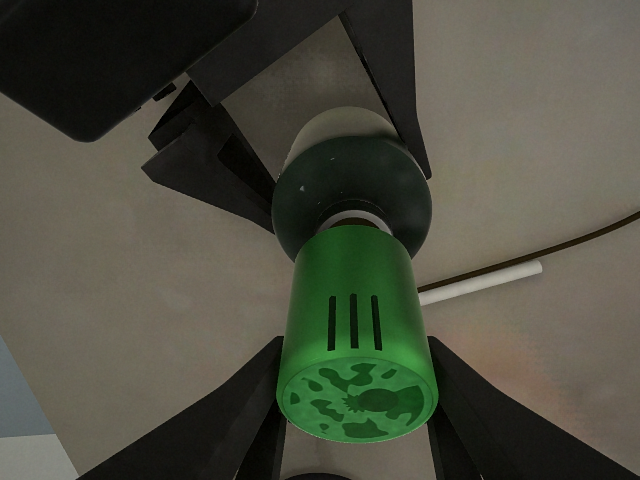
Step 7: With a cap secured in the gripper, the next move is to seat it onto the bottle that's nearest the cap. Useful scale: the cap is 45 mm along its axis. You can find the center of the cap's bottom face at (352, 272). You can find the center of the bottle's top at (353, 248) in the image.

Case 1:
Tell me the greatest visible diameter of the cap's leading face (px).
118 px
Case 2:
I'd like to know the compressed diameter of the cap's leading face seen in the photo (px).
88 px
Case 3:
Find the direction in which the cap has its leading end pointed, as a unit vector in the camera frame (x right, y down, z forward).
[0.04, -0.60, 0.80]
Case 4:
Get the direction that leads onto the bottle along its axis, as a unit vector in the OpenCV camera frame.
[0.04, -0.43, 0.90]
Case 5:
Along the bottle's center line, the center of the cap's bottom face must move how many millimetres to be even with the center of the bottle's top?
5.4 mm
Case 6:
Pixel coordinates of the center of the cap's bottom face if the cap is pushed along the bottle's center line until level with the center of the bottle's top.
(351, 263)
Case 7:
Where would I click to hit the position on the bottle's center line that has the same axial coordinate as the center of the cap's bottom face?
(354, 256)
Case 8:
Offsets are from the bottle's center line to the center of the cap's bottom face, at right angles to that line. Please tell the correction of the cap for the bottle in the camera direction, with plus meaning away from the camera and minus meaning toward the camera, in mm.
-5.5 mm
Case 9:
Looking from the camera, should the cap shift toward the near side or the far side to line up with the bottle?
Near side
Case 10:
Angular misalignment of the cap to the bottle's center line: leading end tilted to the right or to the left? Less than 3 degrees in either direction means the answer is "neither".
neither
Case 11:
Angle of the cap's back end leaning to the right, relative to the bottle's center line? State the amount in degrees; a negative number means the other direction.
-1
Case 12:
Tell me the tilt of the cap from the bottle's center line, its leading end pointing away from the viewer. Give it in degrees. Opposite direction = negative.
-11
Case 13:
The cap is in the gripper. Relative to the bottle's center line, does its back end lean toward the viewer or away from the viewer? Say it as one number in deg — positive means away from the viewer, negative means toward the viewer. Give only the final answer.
11
